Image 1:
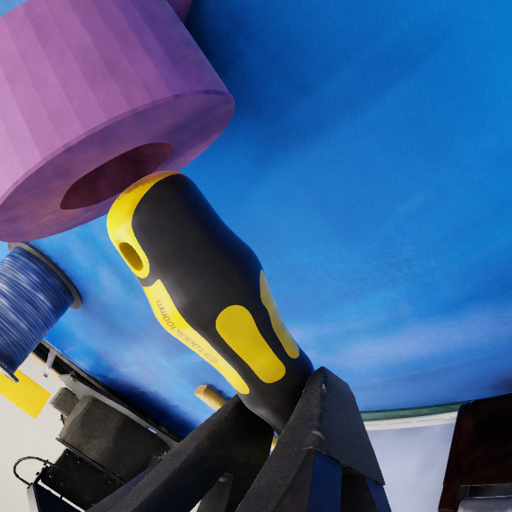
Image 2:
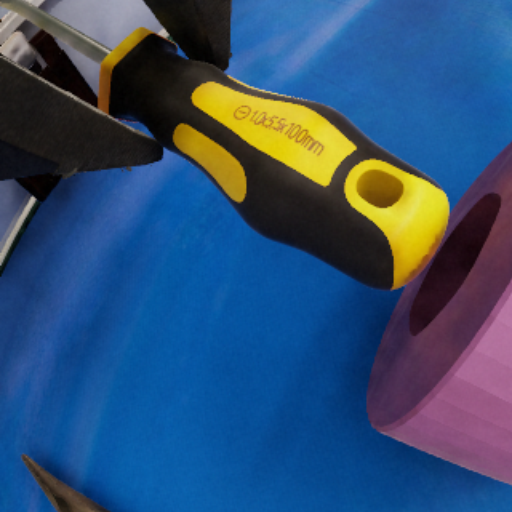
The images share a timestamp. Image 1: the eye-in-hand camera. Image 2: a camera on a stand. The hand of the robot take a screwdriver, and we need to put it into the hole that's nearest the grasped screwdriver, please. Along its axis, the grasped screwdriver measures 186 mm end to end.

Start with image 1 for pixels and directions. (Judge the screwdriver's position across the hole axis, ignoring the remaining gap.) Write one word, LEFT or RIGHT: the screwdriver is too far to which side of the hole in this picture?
RIGHT

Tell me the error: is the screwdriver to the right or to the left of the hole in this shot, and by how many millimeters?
To the right, 3 millimeters

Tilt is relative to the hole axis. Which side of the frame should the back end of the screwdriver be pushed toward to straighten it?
Left

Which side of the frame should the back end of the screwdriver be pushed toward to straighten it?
Left

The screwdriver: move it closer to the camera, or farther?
Closer

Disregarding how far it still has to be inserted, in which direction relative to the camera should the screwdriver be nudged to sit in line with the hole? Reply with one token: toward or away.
toward

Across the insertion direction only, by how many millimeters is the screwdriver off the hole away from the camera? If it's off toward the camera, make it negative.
+3 mm

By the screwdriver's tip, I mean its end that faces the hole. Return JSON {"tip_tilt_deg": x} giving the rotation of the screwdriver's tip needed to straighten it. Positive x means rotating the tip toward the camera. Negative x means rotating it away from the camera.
{"tip_tilt_deg": -7}
